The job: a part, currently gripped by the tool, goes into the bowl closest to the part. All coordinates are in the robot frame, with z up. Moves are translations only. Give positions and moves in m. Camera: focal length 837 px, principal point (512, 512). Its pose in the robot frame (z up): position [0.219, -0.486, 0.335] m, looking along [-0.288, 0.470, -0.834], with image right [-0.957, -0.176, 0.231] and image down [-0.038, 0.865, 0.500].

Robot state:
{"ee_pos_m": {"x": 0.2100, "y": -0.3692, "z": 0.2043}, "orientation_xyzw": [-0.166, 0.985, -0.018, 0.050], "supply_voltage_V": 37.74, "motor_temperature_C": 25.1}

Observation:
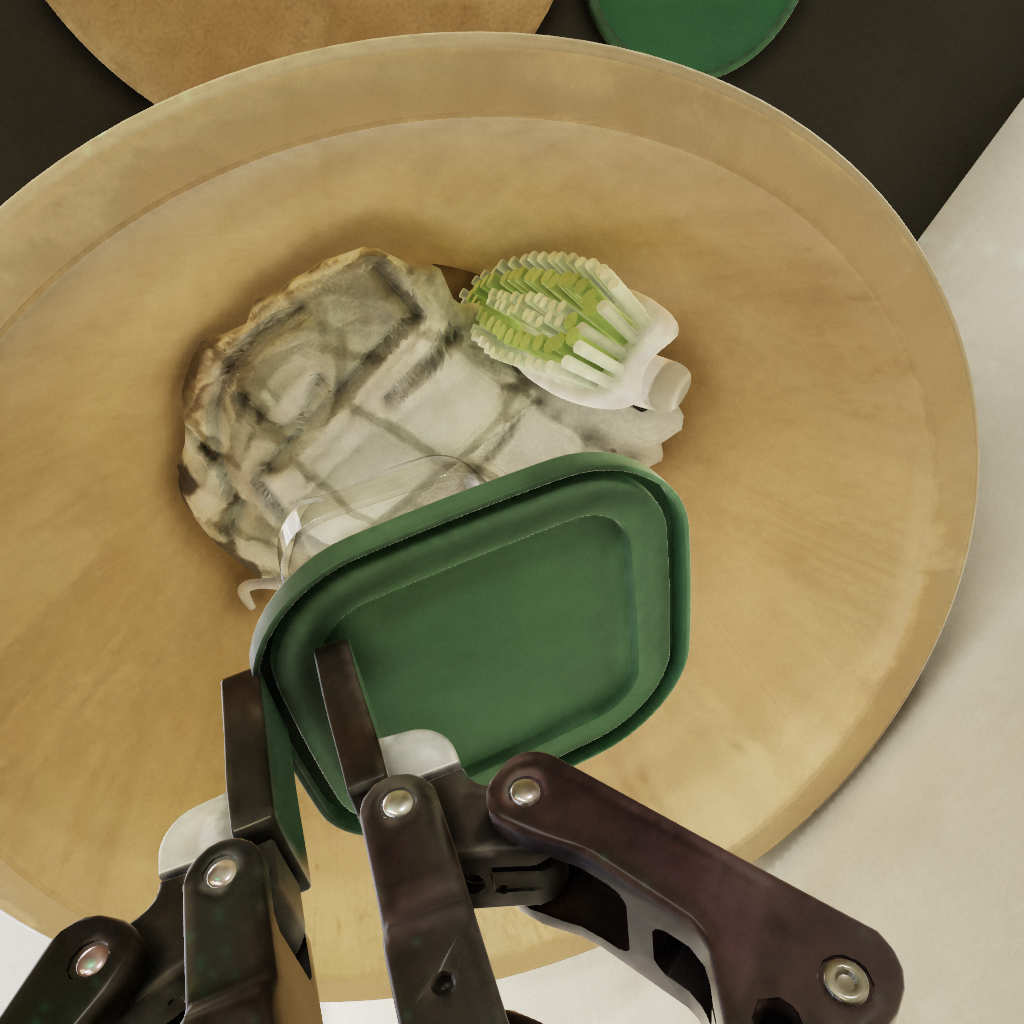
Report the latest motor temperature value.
25.1 C

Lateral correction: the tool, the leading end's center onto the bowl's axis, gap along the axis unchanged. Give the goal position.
{"x": 0.1968, "y": -0.3382, "z": 0.2043}

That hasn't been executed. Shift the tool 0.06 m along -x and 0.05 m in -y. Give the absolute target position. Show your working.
Now at {"x": 0.2100, "y": -0.3692, "z": 0.2043}
Move by {"x": -0.0600, "y": -0.0500, "z": 0.0000}
x: 0.2100 - 0.0600 = 0.1500
y: -0.3692 - 0.0500 = -0.4192
z: 0.2043 + 0.0000 = 0.2043
Answer: {"x": 0.1500, "y": -0.4192, "z": 0.2043}
